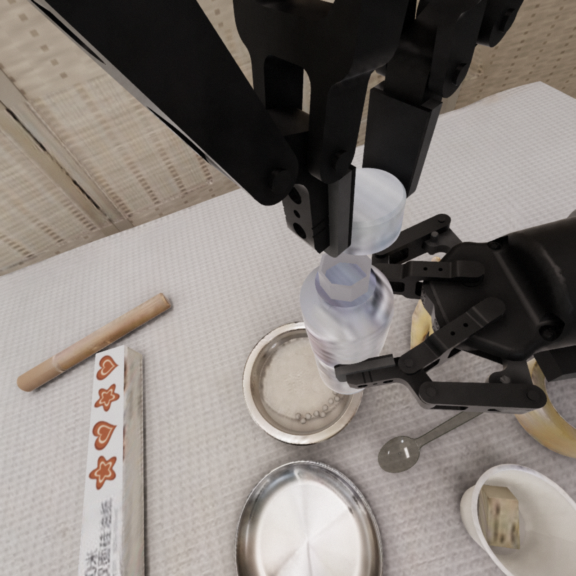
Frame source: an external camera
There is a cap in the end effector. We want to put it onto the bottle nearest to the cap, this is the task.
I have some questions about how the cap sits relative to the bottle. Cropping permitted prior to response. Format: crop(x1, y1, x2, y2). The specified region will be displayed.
crop(300, 170, 450, 320)
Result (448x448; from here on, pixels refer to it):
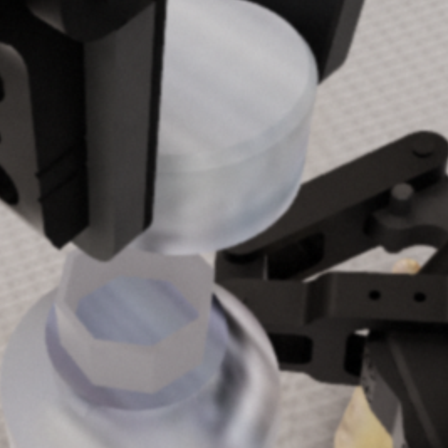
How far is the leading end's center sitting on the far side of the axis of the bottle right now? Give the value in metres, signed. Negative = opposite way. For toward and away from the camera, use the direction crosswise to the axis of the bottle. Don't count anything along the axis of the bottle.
+0.0025
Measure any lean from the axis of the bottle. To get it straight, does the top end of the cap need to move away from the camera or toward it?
Toward
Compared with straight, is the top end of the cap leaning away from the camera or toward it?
Away
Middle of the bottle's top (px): x=134, y=286
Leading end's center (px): x=182, y=166
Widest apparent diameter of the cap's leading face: 235 px
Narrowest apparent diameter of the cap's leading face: 165 px
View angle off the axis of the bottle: 34.5°
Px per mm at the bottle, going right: 6.3
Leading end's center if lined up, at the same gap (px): x=135, y=180
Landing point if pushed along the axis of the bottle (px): x=174, y=274
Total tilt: 3.6°
